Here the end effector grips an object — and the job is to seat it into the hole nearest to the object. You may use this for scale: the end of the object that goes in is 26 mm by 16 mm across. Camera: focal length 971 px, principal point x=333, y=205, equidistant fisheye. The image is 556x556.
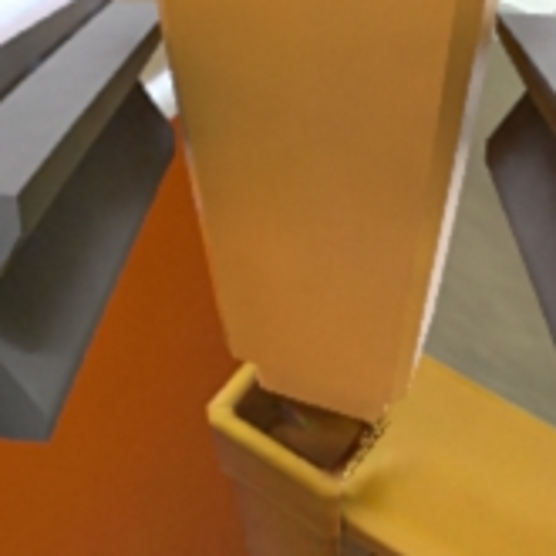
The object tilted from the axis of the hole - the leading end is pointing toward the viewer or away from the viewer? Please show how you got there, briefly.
If it were straight, the object would be seen about 30° from end-on
It's seen about 23° from end-on
Its upper end leans 30 - 23 = 7° toward the viewer, so its leading end points away from the viewer
Answer: away

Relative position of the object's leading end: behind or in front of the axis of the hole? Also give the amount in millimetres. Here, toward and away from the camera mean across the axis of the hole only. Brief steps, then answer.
Leading end at x=329, y=369, hole at x=298, y=415
Gap along the axis ≈ 28.3 mm
Pushed straight in, it lands at x=329, y=432
Its miss has a component of 17.5 px toward the viewer
Scale that way ≈ 3.98 px/mm
Offset = 17.5 / 3.98 = 4.4 mm
Answer: 4.4 mm in front

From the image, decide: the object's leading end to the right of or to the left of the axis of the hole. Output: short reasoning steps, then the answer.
Leading end at x=329, y=369, hole at x=298, y=415
Gap along the axis ≈ 28.3 mm
Pushed straight in, it lands at x=329, y=432
Its miss has a component of 30.4 px to the right
Scale that way ≈ 4.48 px/mm
Offset = 30.4 / 4.48 = 6.8 mm
Answer: right

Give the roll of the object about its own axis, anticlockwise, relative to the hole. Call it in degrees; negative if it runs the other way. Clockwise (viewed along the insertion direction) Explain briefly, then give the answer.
Across its leading end, its midline runs from x=267, y=350 to x=392, y=388
Matched to the hole, that would run from x=276, y=335 to x=384, y=404
So it's rolled about 17° anticlockwise
Answer: 17

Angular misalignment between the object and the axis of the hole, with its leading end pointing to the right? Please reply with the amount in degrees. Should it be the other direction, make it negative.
0
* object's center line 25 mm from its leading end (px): x=330, y=314
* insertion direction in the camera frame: [0.00, 0.63, 0.77]
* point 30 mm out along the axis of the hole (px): x=294, y=347
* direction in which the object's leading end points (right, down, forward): [-0.01, 0.53, 0.85]
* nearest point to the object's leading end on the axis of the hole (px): x=294, y=351
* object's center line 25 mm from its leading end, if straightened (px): x=329, y=299
